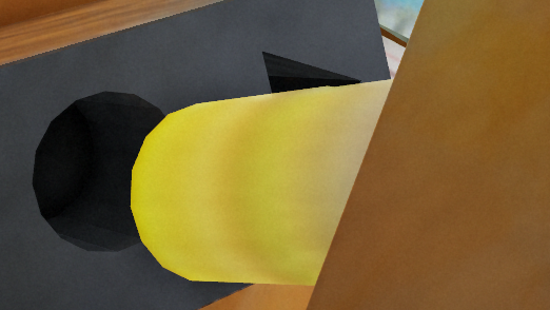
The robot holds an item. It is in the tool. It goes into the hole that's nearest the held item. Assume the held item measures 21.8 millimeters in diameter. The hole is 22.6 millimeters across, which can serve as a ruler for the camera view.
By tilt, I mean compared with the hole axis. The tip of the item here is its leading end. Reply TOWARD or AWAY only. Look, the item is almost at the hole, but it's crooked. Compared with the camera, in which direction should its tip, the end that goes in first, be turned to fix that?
AWAY
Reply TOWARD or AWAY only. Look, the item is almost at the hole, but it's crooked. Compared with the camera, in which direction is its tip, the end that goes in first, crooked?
TOWARD
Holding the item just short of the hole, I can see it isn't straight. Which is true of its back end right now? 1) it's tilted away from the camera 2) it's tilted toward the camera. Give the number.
1
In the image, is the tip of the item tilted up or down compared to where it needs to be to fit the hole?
down
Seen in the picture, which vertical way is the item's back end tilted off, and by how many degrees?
Up, 8°
